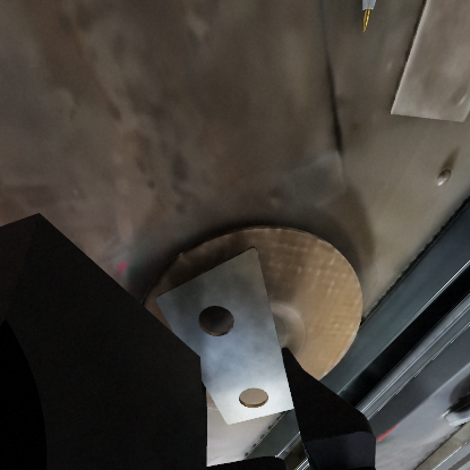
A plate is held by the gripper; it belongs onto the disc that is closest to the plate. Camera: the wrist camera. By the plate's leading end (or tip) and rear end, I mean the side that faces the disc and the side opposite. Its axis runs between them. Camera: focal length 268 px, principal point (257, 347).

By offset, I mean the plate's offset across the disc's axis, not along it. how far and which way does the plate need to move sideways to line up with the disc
13 mm right
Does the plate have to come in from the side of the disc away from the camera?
No
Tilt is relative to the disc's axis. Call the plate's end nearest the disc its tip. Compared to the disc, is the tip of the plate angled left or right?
Right.
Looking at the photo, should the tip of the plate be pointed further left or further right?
It should be pointed further left.
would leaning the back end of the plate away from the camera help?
yes
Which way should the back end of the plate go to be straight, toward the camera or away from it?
Away from the camera, by 7.9°.
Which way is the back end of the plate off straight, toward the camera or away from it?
Toward the camera, by 7.9°.
